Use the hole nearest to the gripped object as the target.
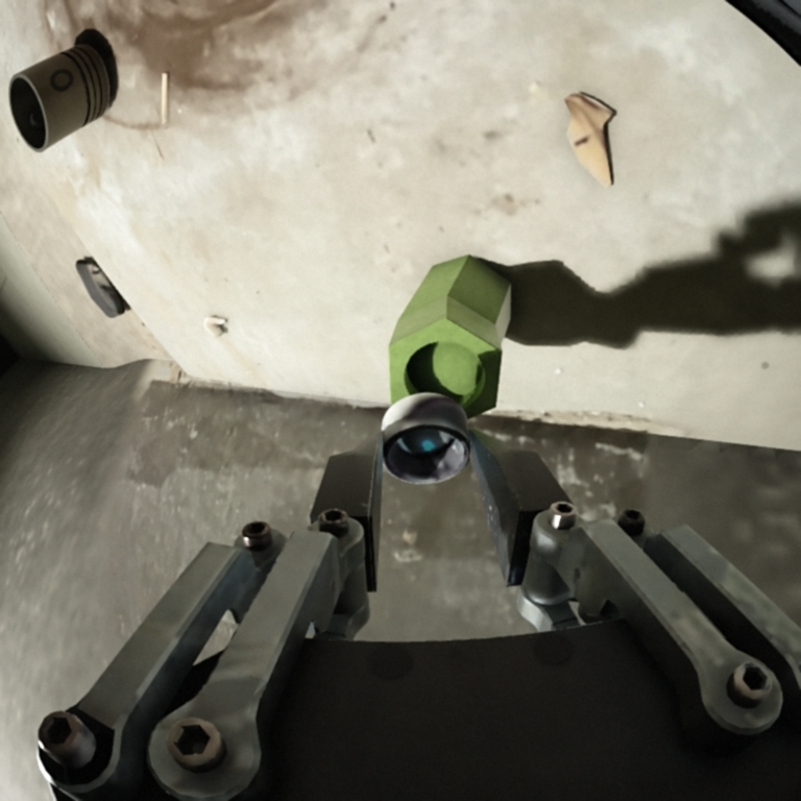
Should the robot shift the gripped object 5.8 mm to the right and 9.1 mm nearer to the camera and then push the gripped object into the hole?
No. Swing the gripped object's tail end 7 deg to the left and 11 deg nearer to the camera, pivoting on its leading end. Then make that move, and slide it straight in.
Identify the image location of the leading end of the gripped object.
(424, 423)
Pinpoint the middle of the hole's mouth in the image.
(444, 378)
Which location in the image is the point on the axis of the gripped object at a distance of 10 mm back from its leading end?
(426, 444)
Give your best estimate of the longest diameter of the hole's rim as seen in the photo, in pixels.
81
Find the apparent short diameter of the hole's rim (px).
71
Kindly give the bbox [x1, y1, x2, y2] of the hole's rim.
[403, 341, 484, 412]
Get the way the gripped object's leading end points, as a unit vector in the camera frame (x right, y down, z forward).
[-0.01, -0.67, 0.74]
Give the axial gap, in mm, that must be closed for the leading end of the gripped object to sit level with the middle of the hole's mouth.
17.6 mm
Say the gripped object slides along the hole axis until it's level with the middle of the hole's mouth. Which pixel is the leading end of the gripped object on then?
(427, 398)
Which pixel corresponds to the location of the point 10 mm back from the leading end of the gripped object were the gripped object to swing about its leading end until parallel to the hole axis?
(422, 440)
